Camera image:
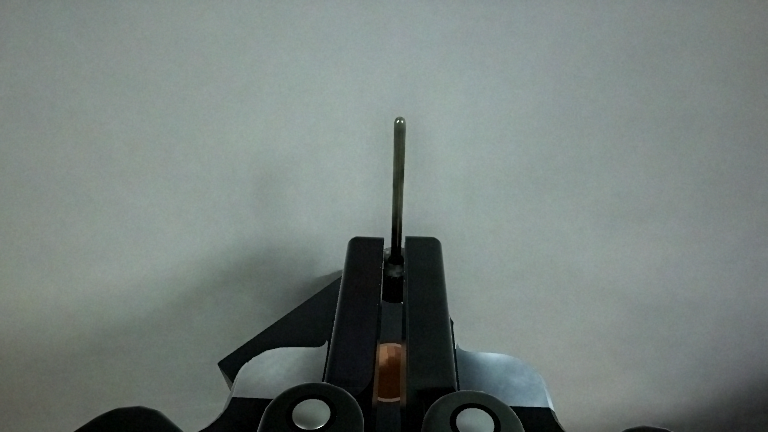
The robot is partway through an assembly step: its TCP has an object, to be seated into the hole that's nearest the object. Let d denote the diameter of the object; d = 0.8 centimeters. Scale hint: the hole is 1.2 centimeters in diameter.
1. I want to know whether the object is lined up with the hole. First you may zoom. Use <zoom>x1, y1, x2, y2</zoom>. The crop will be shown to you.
<zoom>290, 132, 590, 432</zoom>
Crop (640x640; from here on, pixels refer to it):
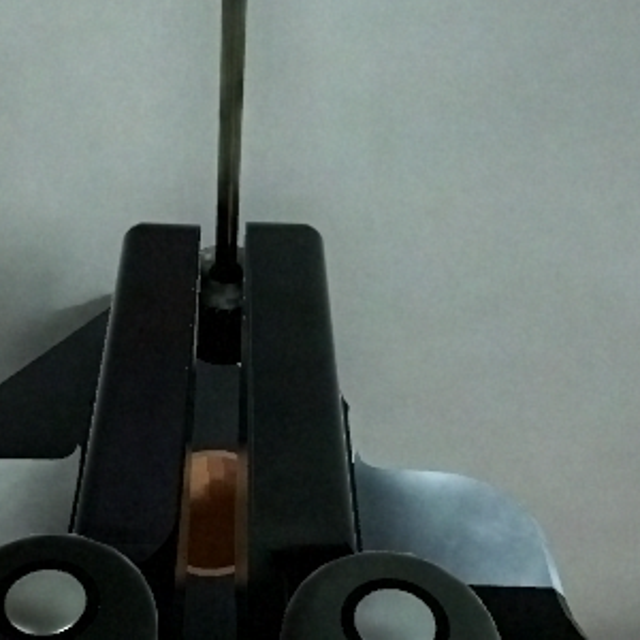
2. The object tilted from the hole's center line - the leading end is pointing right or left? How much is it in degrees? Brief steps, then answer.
Leading end at (223, 334)
30 mm back along its center line: (232, 70)
If it were straight, that would be at (208, 78)
The difference has a component of 24.2 px right
At about 13.6 px/mm, that's 24.2 / 13.6 = 1.8 mm
Its tail end leans asin(1.8 / 30) = 3° that way, so its leading end points left
Answer: left, 3°
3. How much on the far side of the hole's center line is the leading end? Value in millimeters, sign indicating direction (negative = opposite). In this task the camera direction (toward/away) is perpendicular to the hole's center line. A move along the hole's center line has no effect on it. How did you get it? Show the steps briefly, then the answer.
Leading end at (223, 334), hole at (211, 510)
Gap along the axis ≈ 16.7 mm
Pushed straight in, it lands at (230, 438)
Its miss has a component of 70.6 px away from the camera
Scale that way ≈ 8.93 px/mm
Offset = 70.6 / 8.93 = 7.9 mm
Answer: +7.9
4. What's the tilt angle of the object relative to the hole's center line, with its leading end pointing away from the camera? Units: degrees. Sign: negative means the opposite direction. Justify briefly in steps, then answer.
Leading end at (223, 334)
30 mm back along its center line: (232, 70)
If it were straight, that would be at (208, 78)
The difference has a component of 7.1 px away from the camera
At about 8.7 px/mm, that's 7.1 / 8.7 = 0.8 mm
Its tail end leans asin(0.8 / 30) = 2° that way, so its leading end points toward the camera
Answer: -2
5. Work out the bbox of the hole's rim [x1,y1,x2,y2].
[148, 456, 274, 569]
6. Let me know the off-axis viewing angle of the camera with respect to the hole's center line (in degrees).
30°
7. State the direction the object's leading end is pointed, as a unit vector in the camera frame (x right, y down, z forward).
[-0.01, 0.73, 0.68]
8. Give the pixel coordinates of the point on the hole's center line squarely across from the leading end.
(203, 408)
